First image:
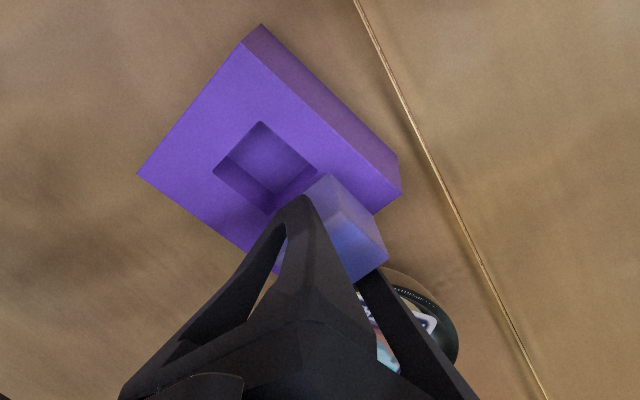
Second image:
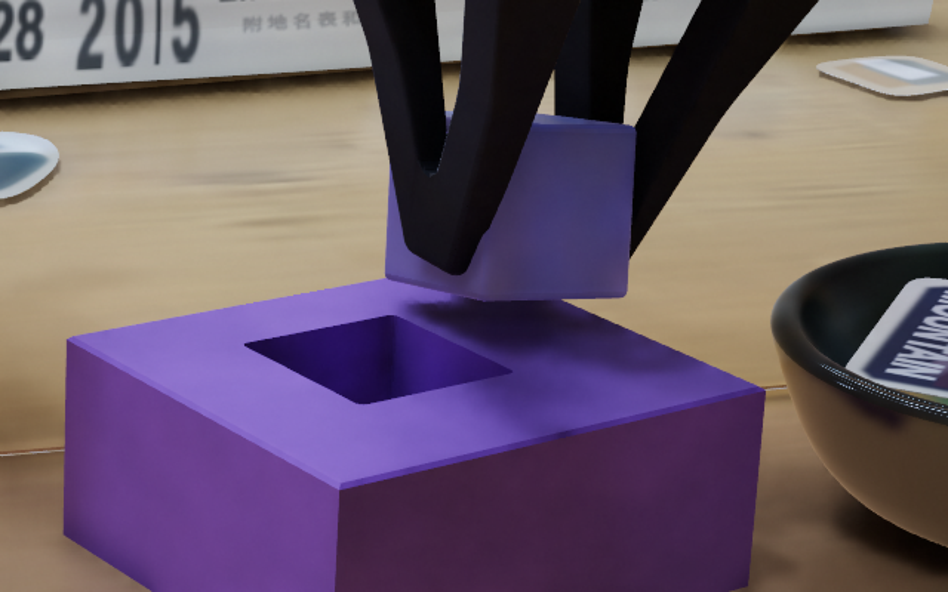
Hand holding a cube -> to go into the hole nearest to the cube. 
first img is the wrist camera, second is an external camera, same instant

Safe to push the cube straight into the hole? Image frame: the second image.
Not yet. Swing the cube's tail end 12.0 degrees nearer to the camera, pivoting on its leading end. Twist it 6.2 degrees anticlockwise, as seen from its tail end. Shift the cube 19.2 mm to the left and 21.1 mm nearer to the camera. Then guide it straight in.
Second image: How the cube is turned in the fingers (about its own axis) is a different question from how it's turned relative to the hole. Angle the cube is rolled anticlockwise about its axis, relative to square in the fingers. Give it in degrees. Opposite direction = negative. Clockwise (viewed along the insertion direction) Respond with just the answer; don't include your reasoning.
-1.7
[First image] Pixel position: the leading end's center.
(322, 216)
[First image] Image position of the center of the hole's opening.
(264, 171)
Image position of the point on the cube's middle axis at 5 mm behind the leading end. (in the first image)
(324, 223)
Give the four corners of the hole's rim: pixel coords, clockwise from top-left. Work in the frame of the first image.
(259, 119), (319, 171), (268, 216), (211, 171)
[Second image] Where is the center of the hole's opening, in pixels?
(377, 358)
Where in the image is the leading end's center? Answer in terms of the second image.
(504, 289)
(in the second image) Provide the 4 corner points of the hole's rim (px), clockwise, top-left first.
(240, 344), (393, 314), (516, 372), (360, 405)
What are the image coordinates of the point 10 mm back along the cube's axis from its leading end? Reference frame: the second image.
(507, 227)
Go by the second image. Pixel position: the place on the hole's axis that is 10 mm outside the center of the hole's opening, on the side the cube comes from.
(380, 296)
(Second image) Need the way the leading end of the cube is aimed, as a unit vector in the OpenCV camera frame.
[-0.05, 0.99, 0.11]
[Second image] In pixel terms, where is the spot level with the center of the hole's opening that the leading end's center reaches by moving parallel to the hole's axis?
(502, 321)
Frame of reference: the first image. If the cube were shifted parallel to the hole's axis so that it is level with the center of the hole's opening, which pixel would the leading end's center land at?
(324, 208)
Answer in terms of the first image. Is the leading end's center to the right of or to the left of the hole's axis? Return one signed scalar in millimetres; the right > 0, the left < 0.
26.8
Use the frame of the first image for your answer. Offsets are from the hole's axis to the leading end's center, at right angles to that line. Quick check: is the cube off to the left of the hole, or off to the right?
It's off to the right.
